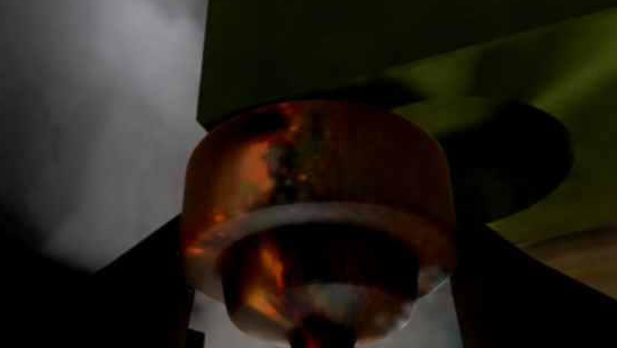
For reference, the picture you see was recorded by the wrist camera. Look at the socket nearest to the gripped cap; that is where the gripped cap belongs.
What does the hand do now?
Move the gripped cap 27.7 mm to the right and 5.9 mm away from the viewer. Then push it straight in.
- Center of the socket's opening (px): [442, 175]
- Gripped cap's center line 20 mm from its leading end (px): [319, 263]
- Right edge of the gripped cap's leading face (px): [448, 168]
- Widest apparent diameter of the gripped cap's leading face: 262 px
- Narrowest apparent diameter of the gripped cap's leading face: 141 px
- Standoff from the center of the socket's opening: 1.7 mm
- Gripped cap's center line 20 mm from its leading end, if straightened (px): [320, 265]
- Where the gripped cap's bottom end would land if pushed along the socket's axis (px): [317, 173]
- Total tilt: 2°
